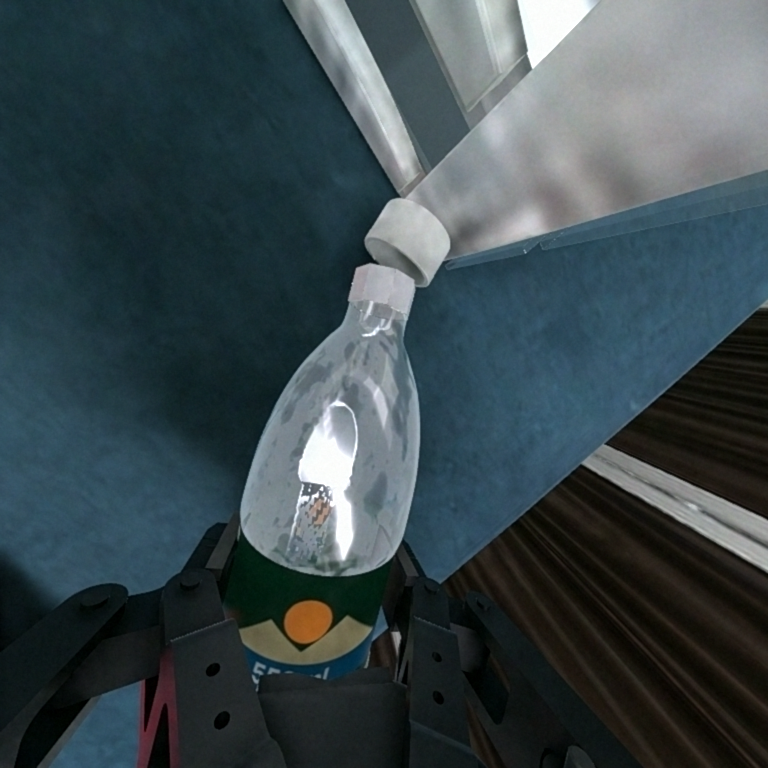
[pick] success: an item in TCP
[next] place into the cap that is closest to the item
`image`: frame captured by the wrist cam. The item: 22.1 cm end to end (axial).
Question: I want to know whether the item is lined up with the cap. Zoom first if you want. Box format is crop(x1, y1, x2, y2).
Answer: crop(140, 230, 470, 560)
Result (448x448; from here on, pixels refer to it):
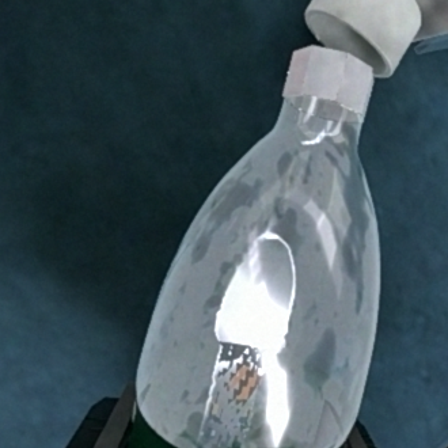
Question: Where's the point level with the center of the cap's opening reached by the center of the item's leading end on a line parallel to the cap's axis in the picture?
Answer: [347, 46]
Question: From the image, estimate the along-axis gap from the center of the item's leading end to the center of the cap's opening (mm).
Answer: 7
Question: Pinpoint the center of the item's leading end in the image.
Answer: [335, 66]
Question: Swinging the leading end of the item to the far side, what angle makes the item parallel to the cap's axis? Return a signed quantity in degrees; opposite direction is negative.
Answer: -6
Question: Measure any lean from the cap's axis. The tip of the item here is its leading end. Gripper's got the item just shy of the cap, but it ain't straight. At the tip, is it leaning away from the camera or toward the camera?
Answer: Away
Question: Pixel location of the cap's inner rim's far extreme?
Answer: [341, 57]
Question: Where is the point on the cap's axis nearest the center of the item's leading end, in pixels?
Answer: [335, 66]
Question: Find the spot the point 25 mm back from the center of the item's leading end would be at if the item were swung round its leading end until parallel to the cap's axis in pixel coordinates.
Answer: [292, 135]
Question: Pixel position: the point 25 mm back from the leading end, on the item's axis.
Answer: [314, 144]
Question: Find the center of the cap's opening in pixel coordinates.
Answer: [348, 46]
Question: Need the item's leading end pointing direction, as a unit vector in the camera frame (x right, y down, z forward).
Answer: [0.25, -0.97, -0.02]
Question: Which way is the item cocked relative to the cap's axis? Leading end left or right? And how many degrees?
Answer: 17 degrees left
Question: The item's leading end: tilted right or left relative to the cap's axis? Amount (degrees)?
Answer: 17 degrees left
